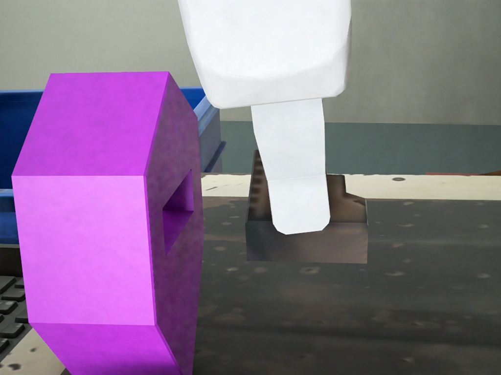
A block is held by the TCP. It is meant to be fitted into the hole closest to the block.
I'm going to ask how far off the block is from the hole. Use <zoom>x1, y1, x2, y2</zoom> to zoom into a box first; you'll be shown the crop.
<zoom>110, 60, 400, 350</zoom>
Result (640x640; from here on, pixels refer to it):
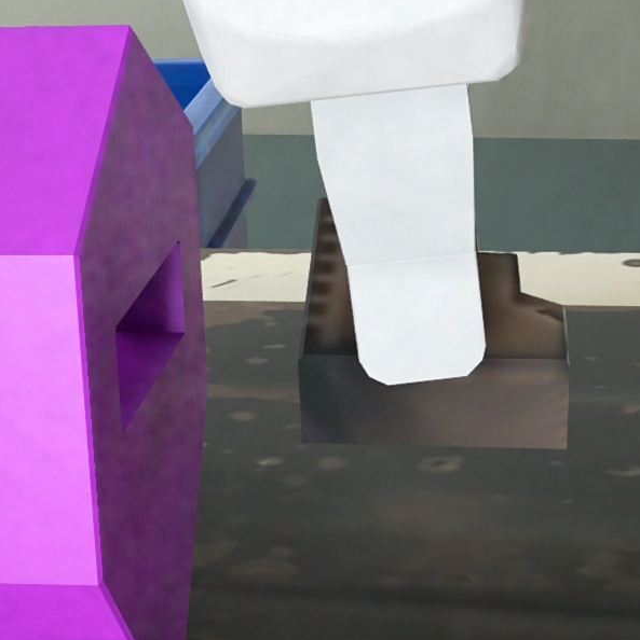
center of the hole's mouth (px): [152, 330]
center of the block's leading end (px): [310, 313]
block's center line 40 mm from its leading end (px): [559, 313]
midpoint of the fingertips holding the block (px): [429, 330]
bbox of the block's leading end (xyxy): [297, 195, 321, 443]
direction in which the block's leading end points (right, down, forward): [-1.00, 0.00, 0.08]
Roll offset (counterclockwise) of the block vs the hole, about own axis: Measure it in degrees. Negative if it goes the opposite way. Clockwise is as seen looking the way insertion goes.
+16
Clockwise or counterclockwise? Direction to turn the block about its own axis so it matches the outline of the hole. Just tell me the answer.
clockwise
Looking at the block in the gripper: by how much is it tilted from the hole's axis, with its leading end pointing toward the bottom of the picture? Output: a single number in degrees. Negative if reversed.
0
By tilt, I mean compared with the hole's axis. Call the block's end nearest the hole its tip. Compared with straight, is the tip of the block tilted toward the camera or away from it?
The tip is tilted 3° toward the camera.
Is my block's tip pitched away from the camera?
No.
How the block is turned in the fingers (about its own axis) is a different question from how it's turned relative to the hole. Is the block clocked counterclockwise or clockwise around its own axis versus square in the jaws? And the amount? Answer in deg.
counterclockwise, 21°
